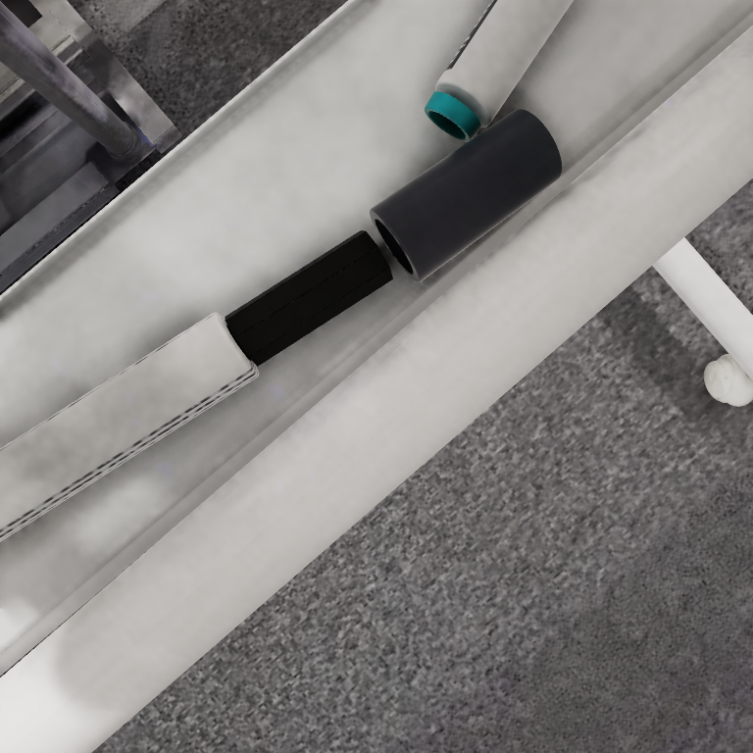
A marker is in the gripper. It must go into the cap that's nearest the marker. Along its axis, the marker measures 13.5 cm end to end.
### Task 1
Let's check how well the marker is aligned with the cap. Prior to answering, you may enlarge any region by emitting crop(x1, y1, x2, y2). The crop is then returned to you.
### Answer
crop(180, 180, 430, 430)
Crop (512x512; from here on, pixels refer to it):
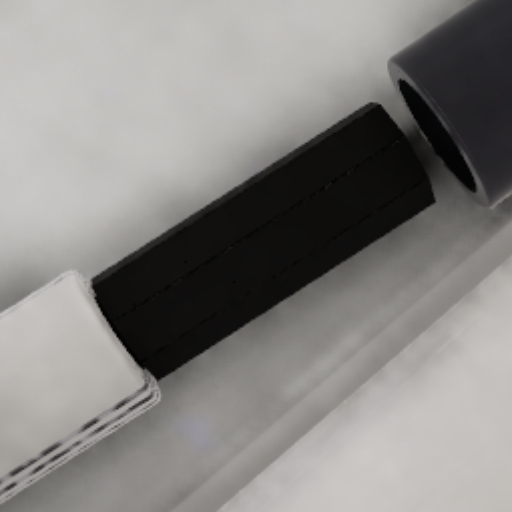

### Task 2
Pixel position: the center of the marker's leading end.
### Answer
(402, 152)

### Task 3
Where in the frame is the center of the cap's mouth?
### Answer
(440, 134)

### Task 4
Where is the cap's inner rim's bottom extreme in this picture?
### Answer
(478, 191)

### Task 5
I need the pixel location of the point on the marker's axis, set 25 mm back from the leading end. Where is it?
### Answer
(219, 269)

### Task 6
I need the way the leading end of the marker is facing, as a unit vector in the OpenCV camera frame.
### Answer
[0.83, -0.55, 0.07]

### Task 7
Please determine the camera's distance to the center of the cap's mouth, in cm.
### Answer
14.3 cm

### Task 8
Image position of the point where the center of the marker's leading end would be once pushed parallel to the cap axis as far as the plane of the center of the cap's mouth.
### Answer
(432, 131)

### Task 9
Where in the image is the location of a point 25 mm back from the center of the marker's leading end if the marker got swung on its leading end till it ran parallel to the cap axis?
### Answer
(225, 278)

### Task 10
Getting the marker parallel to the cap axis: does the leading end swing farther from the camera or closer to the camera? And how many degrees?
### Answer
3 degrees closer

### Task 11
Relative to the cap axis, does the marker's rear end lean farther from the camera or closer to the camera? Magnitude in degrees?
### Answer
3 degrees closer

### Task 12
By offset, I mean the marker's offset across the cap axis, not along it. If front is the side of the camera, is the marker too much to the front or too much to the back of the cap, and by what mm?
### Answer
Too much to the back, 3.6 mm.

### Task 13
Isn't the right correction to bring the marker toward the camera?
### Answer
Yes
